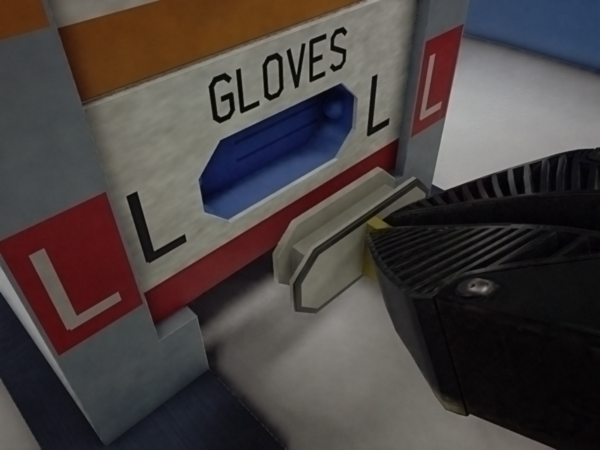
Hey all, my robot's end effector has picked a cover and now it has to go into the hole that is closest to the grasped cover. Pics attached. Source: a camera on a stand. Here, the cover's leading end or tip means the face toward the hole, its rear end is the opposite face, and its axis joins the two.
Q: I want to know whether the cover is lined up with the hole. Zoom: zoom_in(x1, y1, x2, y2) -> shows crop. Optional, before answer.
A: zoom_in(60, 0, 430, 370)
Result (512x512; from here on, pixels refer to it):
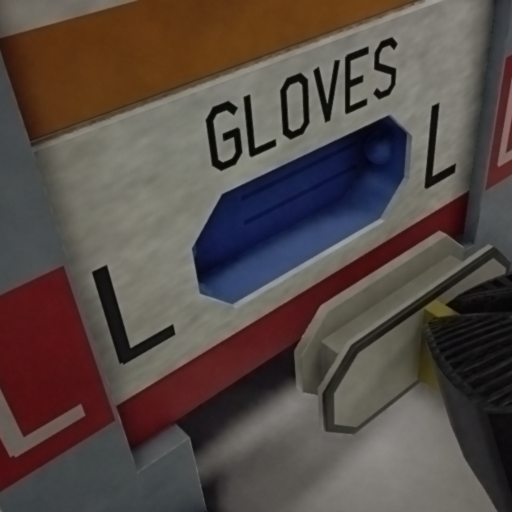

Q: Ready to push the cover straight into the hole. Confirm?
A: No. Shift the cover 10.7 mm up in the image and 21.3 mm closer to the camera. Then slide it straight in.
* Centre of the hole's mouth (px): (314, 209)
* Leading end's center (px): (380, 310)
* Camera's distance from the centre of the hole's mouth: 14.1 cm
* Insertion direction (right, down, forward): [-0.70, -0.47, 0.54]
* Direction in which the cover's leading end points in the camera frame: [-0.69, -0.47, 0.55]
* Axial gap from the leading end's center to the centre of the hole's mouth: 13.1 mm
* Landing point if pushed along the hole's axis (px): (338, 283)
